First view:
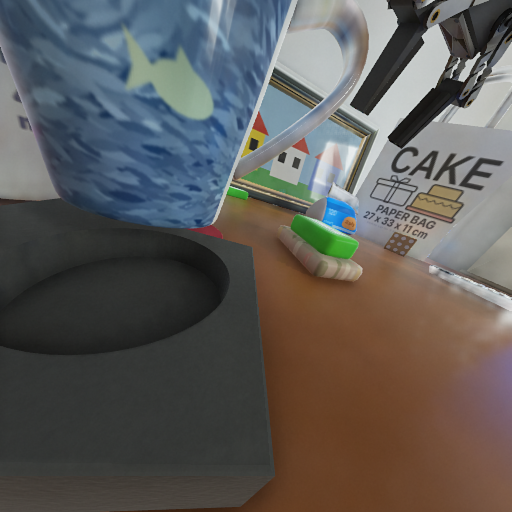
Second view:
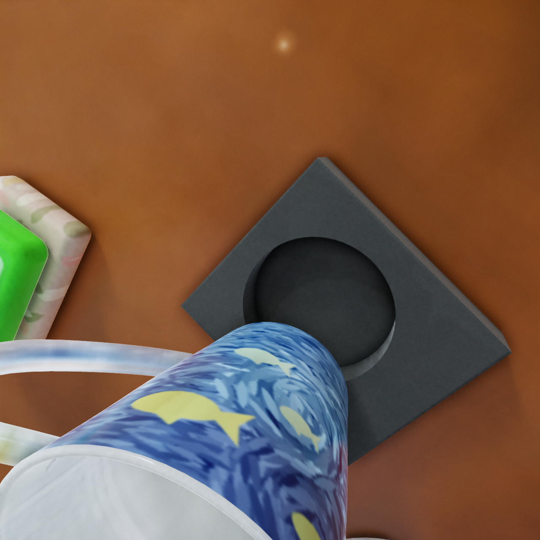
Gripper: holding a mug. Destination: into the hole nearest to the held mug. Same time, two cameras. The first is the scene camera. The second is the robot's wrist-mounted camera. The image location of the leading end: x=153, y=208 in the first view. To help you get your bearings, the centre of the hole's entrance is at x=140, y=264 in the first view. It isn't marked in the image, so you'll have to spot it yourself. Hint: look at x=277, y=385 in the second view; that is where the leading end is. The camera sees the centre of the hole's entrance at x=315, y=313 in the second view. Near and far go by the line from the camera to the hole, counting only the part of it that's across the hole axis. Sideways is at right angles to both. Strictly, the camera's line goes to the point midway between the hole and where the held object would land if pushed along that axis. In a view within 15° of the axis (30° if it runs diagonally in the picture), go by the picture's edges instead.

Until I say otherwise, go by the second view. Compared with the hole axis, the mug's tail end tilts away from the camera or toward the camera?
away
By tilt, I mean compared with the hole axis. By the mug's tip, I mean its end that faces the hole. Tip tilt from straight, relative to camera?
4° toward the camera.
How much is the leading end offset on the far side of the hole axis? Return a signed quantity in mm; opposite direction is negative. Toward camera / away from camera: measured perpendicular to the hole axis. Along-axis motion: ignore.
35.0
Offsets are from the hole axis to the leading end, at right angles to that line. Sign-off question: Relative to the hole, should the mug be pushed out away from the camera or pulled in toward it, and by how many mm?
In toward the camera, 35.0 mm
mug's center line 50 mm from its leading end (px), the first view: x=160, y=89
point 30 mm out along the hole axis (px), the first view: x=141, y=184
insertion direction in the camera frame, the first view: [-0.30, 0.86, 0.41]
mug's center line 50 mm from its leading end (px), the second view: x=235, y=458
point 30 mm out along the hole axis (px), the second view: x=300, y=337
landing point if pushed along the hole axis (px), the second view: x=284, y=372
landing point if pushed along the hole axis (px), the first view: x=152, y=230
